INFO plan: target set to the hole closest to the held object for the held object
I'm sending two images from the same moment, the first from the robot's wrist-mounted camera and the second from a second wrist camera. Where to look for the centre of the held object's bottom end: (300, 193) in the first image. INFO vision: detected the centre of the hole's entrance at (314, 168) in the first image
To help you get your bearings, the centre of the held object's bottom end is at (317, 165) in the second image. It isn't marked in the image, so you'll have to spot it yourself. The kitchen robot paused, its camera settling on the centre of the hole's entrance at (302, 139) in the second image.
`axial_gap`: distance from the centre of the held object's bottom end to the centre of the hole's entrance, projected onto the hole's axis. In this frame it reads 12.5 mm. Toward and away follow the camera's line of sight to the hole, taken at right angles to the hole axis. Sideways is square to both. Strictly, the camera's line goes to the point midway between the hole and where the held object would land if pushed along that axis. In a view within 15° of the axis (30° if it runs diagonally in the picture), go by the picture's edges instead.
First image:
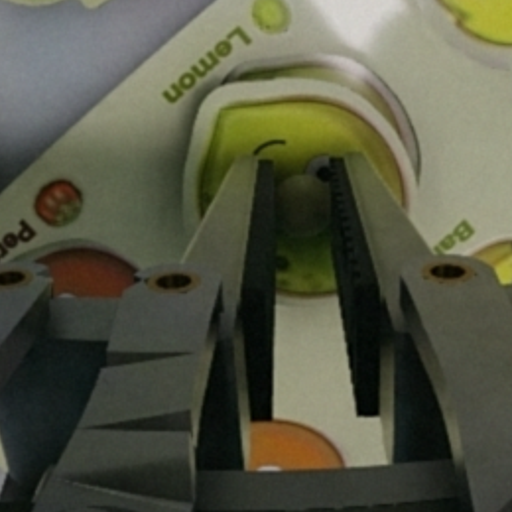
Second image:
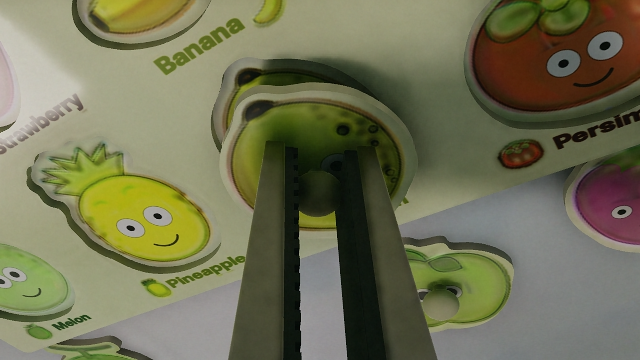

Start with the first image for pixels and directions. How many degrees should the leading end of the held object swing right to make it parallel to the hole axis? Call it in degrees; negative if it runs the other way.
-6
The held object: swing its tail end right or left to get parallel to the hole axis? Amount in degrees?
Right, 6°
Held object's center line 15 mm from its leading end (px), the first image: (302, 215)
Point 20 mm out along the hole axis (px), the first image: (329, 189)
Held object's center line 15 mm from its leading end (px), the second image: (318, 207)
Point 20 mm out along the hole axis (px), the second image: (293, 190)
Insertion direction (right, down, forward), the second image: [0.08, -0.69, 0.71]
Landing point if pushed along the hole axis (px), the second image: (320, 134)
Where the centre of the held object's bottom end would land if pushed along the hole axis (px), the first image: (293, 180)
